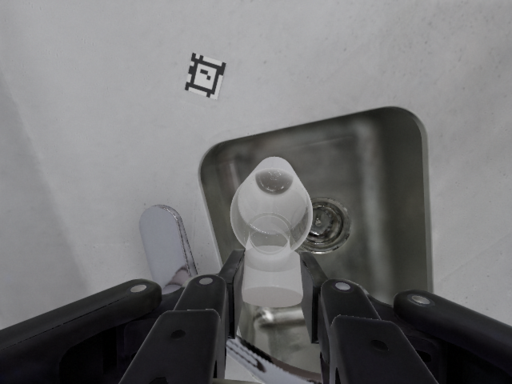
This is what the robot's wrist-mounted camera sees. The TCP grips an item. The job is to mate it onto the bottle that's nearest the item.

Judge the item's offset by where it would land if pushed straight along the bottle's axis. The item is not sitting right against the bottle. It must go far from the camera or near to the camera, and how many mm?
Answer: Far from the camera, by 3.0 mm.
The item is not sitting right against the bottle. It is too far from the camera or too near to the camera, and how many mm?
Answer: Too near to the camera, by 3.0 mm.
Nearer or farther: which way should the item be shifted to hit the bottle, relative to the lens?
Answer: Farther
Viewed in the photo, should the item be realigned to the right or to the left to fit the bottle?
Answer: Left
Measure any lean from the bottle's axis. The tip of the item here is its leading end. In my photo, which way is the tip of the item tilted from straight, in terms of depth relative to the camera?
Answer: Toward the camera
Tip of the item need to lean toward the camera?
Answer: No
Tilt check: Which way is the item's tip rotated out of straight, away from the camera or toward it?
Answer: The tip is rotated 34.2° toward the camera.
